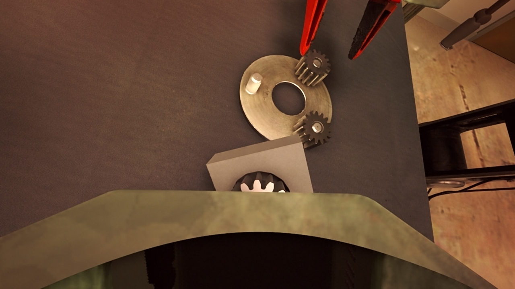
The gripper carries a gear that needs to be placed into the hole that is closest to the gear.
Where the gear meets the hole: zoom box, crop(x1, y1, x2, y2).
crop(180, 120, 310, 250)
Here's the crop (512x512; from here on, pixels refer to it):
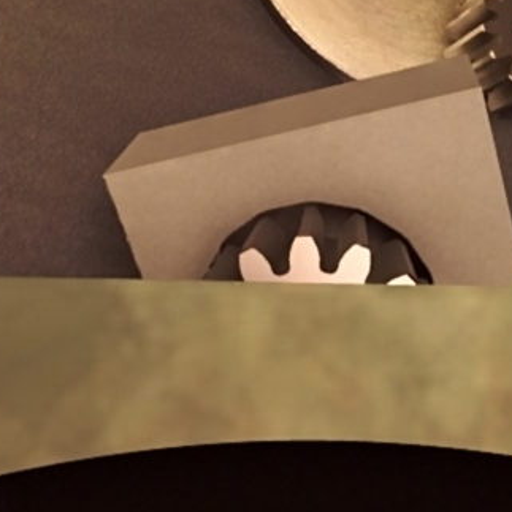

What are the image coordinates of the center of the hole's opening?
(318, 309)

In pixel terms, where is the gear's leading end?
(316, 324)

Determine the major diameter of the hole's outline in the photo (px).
236 px

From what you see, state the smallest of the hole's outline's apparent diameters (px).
202 px

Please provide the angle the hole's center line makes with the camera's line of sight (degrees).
33.4°

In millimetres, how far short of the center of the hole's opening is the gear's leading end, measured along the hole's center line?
9.0 mm

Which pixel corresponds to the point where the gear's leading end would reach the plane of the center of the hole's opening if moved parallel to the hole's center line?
(320, 296)

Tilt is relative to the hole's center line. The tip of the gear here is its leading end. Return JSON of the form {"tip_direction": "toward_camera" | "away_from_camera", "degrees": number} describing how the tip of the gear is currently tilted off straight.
{"tip_direction": "away_from_camera", "degrees": 16.6}

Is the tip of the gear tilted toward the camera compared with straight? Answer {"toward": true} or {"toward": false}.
{"toward": false}

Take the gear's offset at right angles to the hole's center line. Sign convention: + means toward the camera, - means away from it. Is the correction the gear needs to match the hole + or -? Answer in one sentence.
The correction is -.

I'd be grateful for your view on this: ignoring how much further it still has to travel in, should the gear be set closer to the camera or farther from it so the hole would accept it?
farther

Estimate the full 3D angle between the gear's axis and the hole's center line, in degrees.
16.6°
